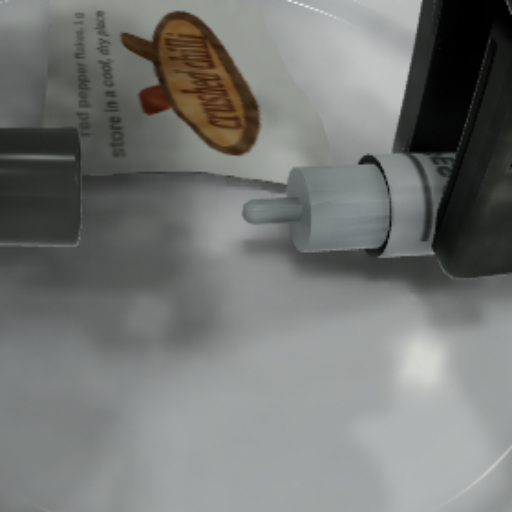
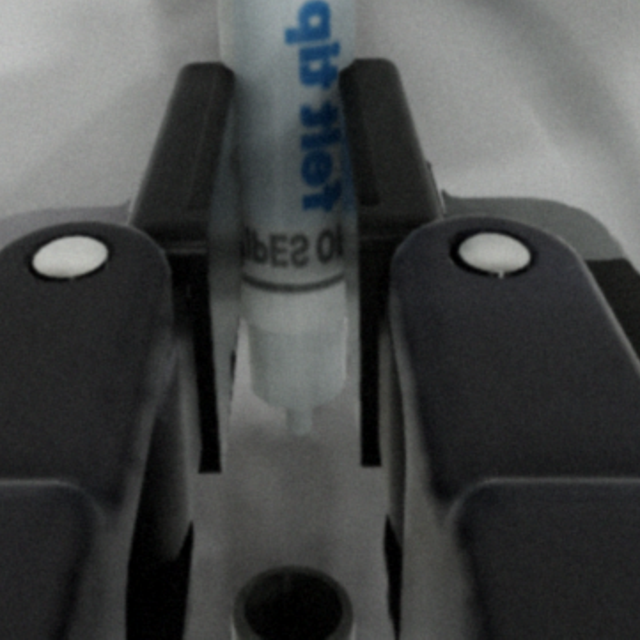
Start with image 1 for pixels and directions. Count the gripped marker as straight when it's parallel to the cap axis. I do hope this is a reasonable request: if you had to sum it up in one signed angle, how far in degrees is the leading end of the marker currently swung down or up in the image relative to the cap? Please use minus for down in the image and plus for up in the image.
-5.6°
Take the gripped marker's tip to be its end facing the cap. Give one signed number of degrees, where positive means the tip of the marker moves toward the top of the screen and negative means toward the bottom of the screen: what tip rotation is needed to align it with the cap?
5.6
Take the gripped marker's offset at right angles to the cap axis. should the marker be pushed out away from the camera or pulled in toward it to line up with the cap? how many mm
pulled in toward the camera, 1.9 mm
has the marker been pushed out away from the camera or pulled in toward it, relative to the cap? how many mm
pushed out away from the camera, 1.9 mm
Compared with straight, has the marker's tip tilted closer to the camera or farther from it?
Farther from the camera.
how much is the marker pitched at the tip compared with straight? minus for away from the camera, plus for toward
-3.7°
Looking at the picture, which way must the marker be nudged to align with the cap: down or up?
Up
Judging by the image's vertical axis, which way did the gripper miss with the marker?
Down
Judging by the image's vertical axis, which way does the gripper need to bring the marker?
Up
